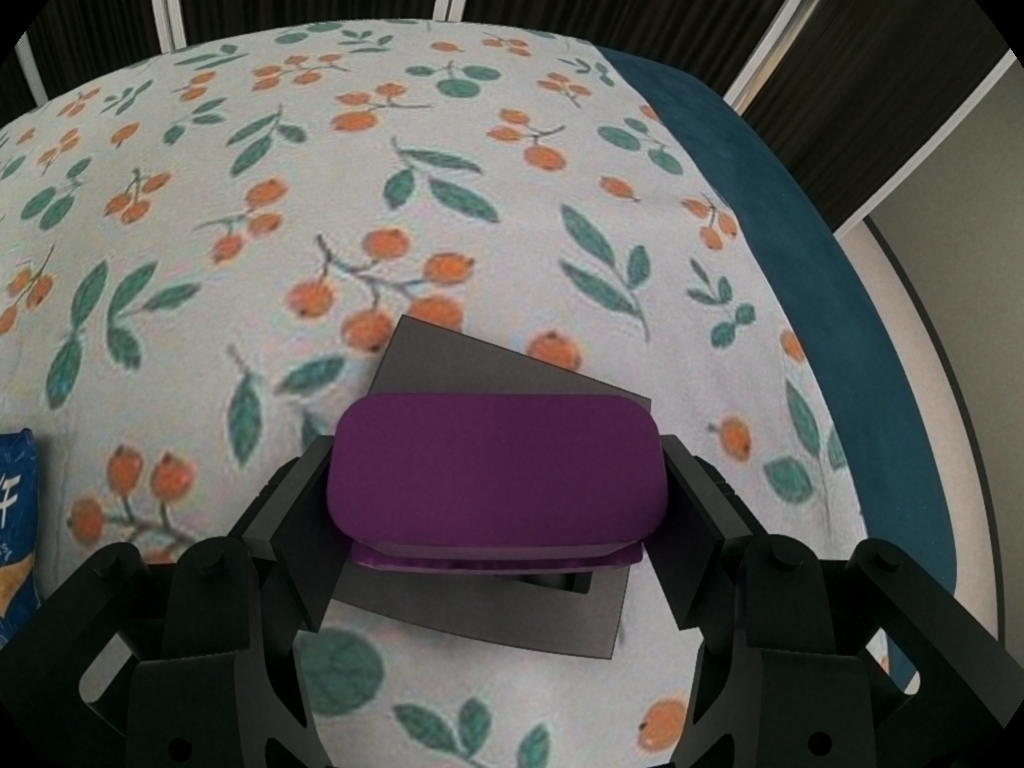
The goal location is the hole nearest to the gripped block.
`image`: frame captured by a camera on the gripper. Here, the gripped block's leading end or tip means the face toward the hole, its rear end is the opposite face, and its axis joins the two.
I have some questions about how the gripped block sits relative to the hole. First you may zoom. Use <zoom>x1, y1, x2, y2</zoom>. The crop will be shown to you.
<zoom>280, 190, 760, 670</zoom>
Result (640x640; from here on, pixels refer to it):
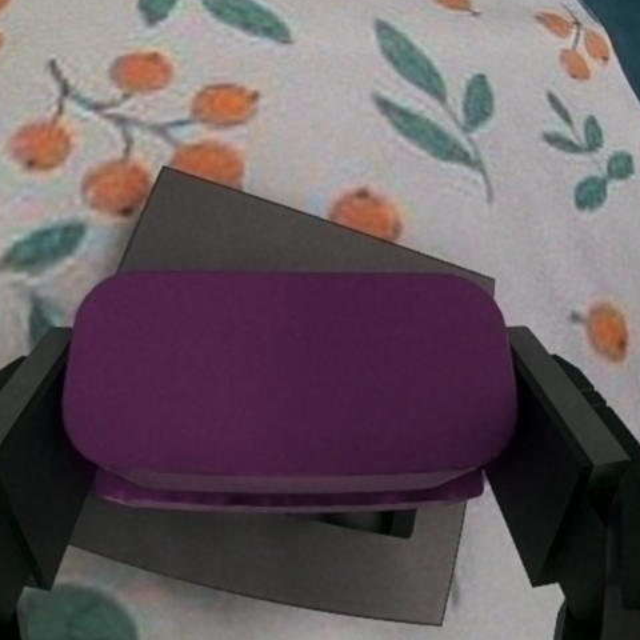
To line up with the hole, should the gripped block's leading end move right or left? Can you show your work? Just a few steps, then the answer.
Leading end at [288, 432], hole at [287, 433]
Gap along the axis ≈ 10.2 mm
Pushed straight in, it lands at [278, 436]
Its miss has a component of 9.1 px left
Scale that way ≈ 4.57 px/mm
Offset = 9.1 / 4.57 = 2.0 mm
Answer: right
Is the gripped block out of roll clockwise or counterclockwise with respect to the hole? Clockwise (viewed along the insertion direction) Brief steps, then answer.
Across its leading end, its midline runs from [130, 426] to [446, 427]
Matched to the hole, that would run from [137, 391] to [445, 464]
So it's rolled about 14° counterclockwise
Answer: counterclockwise
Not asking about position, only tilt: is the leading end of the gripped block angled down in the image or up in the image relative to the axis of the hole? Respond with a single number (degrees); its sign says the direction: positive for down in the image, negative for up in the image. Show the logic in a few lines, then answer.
Leading end at [288, 432]
30 mm back along its center line: [290, 391]
If it were straight, that would be at [332, 410]
The difference has a component of 18.4 px up in the image
At about 6.71 px/mm, that's 18.4 / 6.71 = 2.7 mm
Its rear end leans asin(2.7 / 30) = 5° that way, so its leading end points down in the image
Answer: 5
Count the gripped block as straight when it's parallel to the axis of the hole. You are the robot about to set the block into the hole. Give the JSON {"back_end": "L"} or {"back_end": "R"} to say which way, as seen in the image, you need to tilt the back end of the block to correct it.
{"back_end": "R"}
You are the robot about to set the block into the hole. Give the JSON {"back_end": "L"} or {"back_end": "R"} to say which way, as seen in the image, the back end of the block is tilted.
{"back_end": "L"}
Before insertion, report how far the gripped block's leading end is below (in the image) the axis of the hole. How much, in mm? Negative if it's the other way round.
0.9
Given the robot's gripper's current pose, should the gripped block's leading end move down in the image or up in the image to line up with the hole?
up
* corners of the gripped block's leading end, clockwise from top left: [137, 352], [439, 354], [452, 505], [124, 505]
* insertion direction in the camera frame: [-0.25, 0.40, 0.88]
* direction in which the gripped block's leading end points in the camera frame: [-0.04, 0.49, 0.87]
